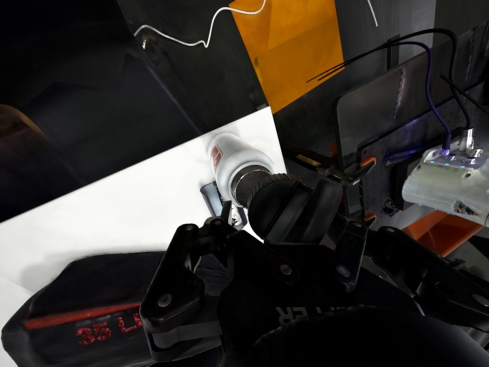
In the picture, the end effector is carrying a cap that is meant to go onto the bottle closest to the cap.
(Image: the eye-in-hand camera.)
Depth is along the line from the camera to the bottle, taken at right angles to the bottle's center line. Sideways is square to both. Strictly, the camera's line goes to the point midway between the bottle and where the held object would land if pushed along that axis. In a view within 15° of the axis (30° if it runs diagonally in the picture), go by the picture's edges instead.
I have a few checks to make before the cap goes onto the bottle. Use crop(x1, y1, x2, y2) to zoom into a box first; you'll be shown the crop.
crop(200, 120, 370, 290)
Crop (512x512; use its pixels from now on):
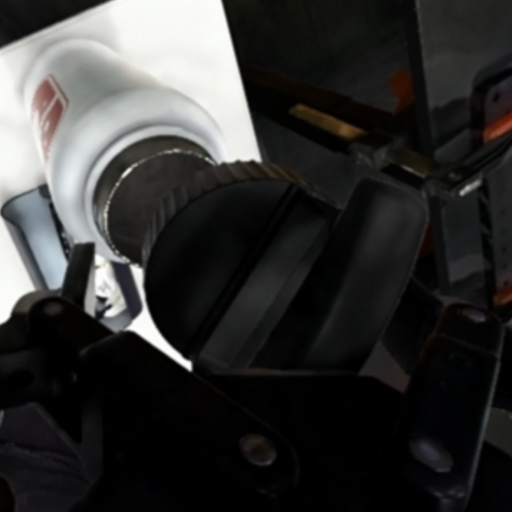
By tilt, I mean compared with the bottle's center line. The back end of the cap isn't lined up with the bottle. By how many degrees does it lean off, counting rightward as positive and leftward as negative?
-8.5°
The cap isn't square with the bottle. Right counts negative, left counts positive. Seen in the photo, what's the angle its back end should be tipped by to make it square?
-8.5°
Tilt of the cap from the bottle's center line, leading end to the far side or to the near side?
Far side
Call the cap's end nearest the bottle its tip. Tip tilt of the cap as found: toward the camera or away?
As found, the tip is tilted 14.1° away from the camera.
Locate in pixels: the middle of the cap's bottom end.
(239, 252)
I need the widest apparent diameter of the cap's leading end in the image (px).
196 px
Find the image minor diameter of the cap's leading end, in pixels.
172 px
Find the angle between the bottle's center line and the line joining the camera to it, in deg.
33.7°
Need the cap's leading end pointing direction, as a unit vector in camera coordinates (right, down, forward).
[0.00, -0.32, 0.95]
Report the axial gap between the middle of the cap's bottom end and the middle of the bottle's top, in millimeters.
40 mm
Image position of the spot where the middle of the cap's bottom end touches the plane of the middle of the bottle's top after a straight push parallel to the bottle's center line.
(196, 204)
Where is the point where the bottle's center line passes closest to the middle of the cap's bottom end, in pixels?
(207, 264)
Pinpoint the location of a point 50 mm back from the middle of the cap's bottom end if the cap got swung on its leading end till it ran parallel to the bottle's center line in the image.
(327, 350)
